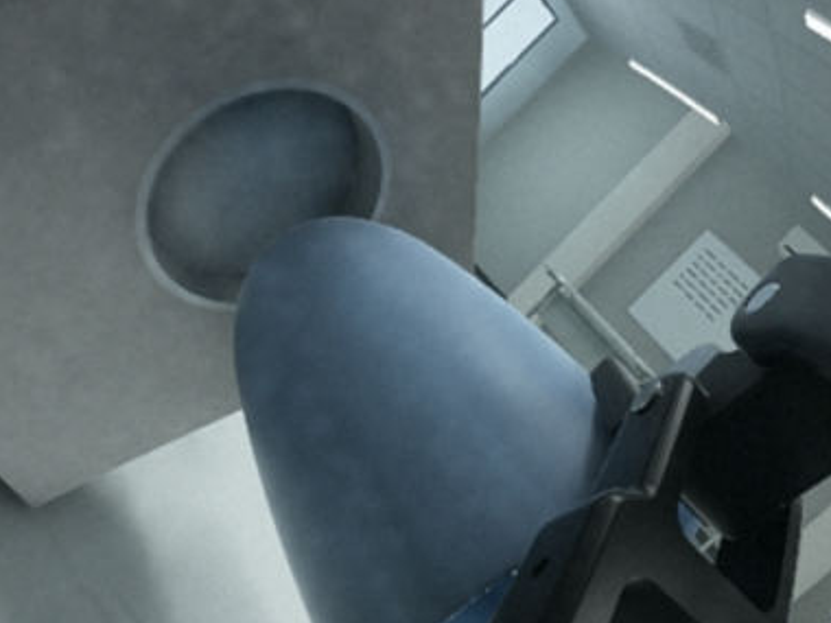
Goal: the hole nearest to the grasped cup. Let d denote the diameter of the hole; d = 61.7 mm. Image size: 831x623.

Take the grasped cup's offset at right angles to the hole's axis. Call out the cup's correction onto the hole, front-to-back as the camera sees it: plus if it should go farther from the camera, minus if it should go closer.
-32.1 mm
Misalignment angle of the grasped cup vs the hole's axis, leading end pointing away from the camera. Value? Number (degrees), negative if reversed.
5.0
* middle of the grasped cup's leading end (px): (319,290)
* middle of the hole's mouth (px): (269,204)
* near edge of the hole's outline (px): (210,112)
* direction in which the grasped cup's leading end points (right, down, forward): [-0.46, -0.68, 0.57]
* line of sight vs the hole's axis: 36.7°
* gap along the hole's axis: 3.2 mm
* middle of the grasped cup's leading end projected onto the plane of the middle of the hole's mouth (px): (315,283)
